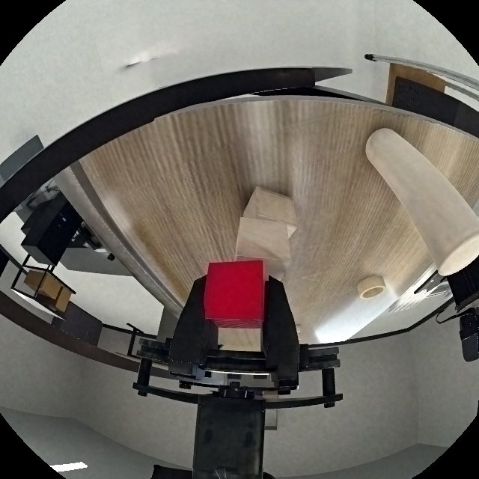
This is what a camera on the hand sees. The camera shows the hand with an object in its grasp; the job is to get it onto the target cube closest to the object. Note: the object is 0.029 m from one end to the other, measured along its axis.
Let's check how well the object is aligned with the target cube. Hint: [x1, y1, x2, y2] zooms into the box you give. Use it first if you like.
[130, 190, 320, 380]
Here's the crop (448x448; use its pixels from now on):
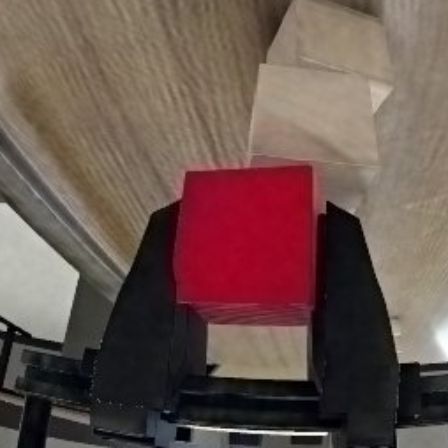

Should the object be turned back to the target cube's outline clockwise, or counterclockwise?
clockwise

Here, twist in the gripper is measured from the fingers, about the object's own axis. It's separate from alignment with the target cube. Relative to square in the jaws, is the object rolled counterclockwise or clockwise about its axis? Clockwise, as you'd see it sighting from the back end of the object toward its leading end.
Counterclockwise

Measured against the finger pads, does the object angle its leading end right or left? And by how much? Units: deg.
0°

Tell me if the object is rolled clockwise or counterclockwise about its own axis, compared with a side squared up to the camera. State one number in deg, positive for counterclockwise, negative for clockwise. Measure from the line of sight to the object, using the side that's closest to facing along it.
13

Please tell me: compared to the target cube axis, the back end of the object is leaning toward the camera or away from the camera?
Away

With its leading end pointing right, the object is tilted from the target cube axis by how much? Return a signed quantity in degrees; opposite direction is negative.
-1

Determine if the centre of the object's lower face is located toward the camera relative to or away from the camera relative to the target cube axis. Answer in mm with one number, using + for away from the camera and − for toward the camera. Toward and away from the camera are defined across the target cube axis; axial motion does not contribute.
-3.9

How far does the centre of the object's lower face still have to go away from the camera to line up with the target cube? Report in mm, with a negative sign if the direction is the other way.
3.9
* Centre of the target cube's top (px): x=305, y=195
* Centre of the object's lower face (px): x=260, y=194
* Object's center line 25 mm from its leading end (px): x=254, y=297
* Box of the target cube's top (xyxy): [240, 154, 380, 226]
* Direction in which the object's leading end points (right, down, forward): [0.05, -0.84, 0.55]
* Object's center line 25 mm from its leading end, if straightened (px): x=252, y=293
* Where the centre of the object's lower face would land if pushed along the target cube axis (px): x=260, y=184
